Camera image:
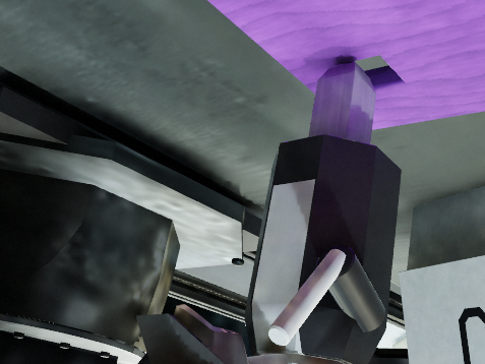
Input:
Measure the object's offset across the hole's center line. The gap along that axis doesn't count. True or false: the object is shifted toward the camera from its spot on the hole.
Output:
True

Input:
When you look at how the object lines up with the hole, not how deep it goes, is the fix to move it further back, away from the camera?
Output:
Yes

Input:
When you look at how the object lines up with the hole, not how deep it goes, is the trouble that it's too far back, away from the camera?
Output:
No

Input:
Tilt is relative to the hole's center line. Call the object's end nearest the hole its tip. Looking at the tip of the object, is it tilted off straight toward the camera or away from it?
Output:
Away

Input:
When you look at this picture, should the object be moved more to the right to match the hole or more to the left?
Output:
right

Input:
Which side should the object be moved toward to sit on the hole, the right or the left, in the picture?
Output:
right

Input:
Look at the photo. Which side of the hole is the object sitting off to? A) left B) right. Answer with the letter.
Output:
A
